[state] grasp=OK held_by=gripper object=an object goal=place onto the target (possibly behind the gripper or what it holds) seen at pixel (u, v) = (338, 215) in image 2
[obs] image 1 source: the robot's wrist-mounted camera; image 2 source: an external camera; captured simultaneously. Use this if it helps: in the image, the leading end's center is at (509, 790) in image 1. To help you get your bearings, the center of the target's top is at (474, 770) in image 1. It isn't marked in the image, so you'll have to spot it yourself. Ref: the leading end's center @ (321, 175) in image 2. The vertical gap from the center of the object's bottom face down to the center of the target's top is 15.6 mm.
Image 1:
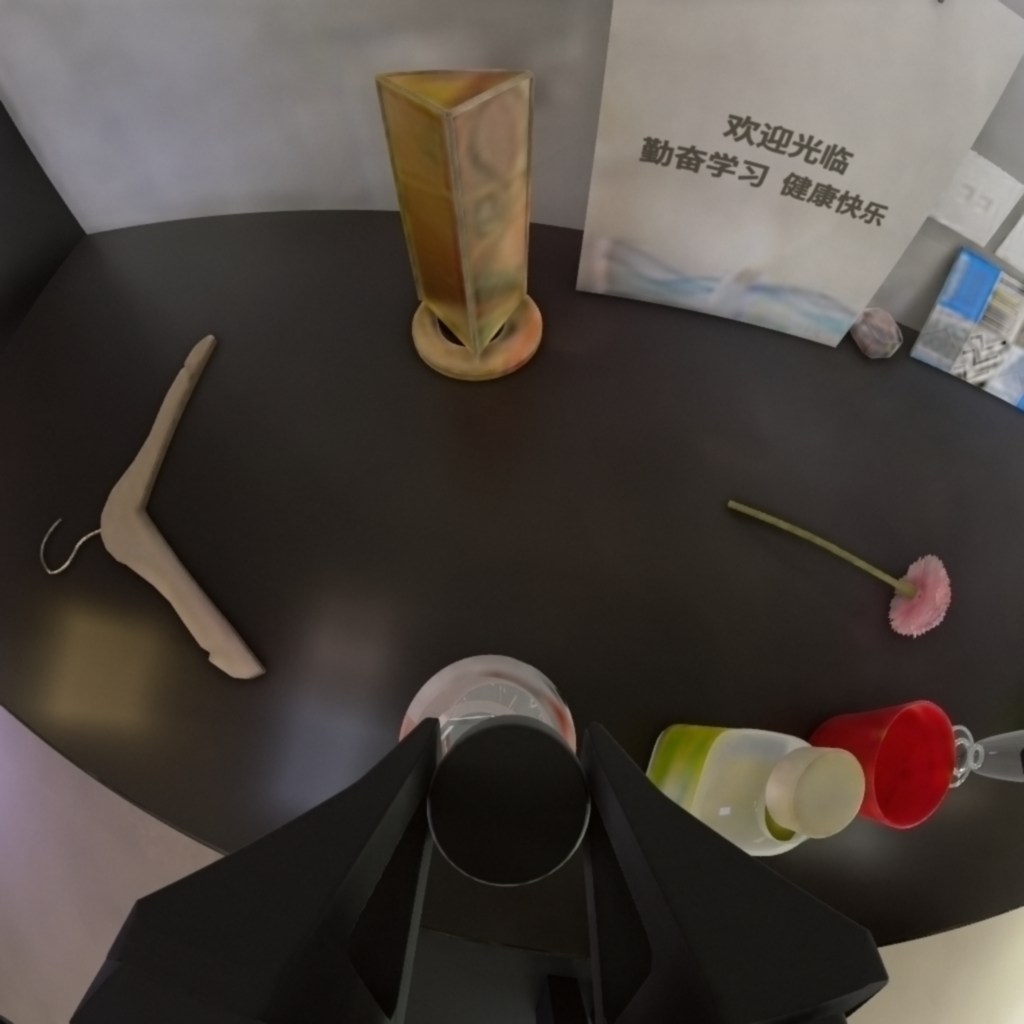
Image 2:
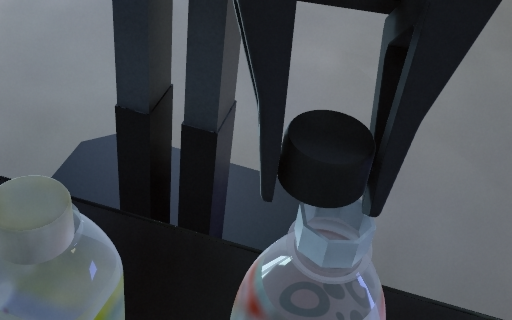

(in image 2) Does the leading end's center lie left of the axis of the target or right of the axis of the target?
Left

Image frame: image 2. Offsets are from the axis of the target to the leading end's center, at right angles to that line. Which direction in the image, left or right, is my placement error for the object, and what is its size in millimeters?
Left, 8.7 mm

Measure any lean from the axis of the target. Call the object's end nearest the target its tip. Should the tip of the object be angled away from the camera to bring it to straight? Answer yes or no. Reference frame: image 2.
yes

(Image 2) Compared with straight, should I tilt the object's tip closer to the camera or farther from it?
Farther from the camera.

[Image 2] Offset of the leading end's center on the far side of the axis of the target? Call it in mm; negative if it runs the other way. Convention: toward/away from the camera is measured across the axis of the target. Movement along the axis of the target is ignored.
0.3

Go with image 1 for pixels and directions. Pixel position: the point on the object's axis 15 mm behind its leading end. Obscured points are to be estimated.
(508, 809)

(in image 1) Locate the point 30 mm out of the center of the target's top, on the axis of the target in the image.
(462, 792)

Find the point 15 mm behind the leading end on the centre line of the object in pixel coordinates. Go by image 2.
(330, 138)

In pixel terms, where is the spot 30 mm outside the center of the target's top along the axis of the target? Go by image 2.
(356, 149)

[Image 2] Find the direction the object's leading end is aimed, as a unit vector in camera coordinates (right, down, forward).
[-0.12, 0.79, 0.60]

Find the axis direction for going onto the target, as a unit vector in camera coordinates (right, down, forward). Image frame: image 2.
[-0.11, 0.75, 0.65]

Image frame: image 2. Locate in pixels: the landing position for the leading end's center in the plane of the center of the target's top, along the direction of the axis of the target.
(313, 208)

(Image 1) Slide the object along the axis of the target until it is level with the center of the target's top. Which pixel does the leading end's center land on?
(509, 779)

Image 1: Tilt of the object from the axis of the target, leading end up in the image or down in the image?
Up

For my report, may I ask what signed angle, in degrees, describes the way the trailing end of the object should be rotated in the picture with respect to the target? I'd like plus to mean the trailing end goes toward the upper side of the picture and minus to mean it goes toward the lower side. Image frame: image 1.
+4°
